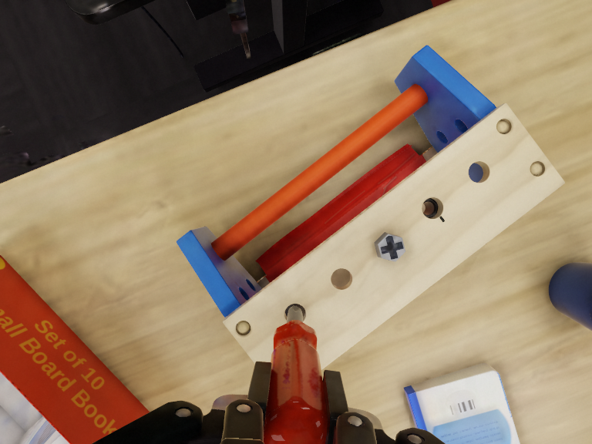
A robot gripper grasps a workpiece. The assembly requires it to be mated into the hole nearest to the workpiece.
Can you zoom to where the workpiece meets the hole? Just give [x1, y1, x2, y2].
[240, 270, 340, 370]
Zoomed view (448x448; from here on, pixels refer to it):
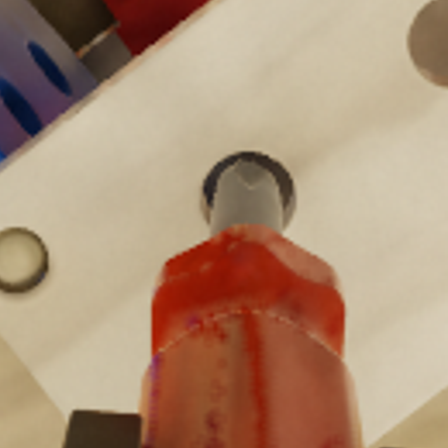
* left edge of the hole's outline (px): [201, 200]
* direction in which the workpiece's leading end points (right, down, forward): [-0.01, -0.13, 0.99]
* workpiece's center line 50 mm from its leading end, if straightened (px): [248, 276]
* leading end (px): [245, 172]
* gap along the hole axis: 2.4 mm
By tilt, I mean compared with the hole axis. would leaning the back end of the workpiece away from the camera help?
no
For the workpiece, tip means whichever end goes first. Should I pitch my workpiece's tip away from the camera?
Yes.
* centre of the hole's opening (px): [248, 198]
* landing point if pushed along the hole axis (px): [245, 168]
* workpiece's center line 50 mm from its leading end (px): [246, 309]
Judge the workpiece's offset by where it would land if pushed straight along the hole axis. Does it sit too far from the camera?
No.
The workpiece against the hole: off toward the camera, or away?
toward the camera
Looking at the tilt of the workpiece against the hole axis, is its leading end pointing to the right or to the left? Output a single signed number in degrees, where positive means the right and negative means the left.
0
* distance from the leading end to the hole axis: 4.9 mm
